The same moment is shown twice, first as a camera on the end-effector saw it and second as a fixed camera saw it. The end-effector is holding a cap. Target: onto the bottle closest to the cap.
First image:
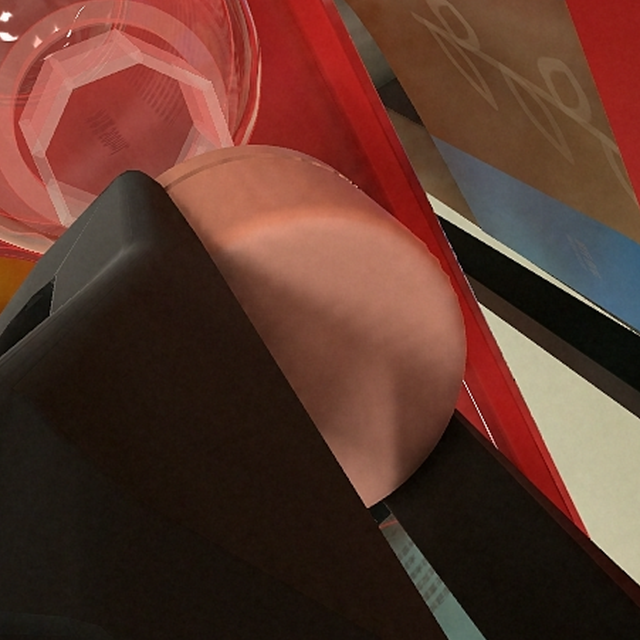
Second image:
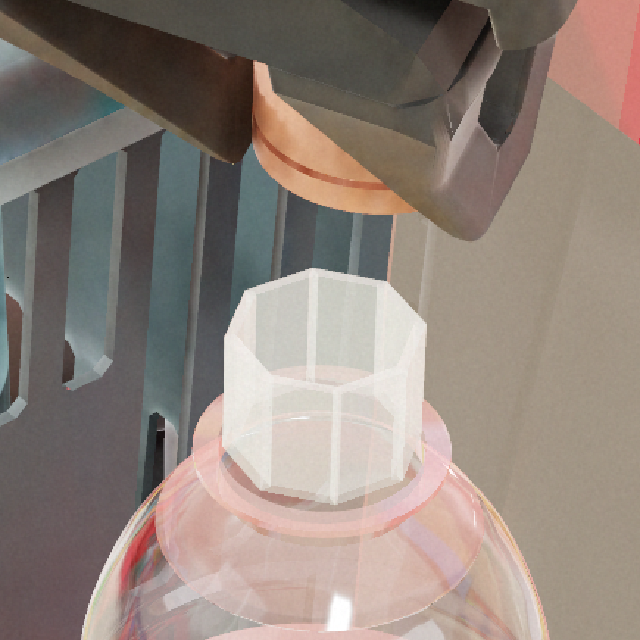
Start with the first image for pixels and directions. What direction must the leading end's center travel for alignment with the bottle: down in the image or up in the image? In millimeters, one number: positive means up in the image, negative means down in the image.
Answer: 6
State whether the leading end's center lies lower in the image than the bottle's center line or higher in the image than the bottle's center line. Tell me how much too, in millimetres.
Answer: 6 mm lower
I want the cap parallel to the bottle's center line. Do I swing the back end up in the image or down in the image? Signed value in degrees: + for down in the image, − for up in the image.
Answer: 0
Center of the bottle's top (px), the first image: (136, 153)
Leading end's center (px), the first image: (245, 296)
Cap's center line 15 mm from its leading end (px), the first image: (290, 356)
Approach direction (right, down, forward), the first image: [-0.29, -0.32, 0.90]
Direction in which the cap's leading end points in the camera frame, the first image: [-0.28, -0.32, 0.91]
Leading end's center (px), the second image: (379, 136)
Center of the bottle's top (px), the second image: (325, 330)
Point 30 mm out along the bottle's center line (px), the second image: (331, 130)
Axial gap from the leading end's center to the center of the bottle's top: 33 mm
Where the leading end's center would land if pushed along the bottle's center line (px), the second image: (371, 359)
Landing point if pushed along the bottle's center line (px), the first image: (174, 201)
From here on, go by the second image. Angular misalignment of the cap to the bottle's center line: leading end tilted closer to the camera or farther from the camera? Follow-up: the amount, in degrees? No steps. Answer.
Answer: 0°
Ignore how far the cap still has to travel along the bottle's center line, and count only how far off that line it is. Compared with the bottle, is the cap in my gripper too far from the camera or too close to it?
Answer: It's too close to the camera.
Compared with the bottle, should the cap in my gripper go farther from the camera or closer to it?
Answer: It should go farther from the camera.
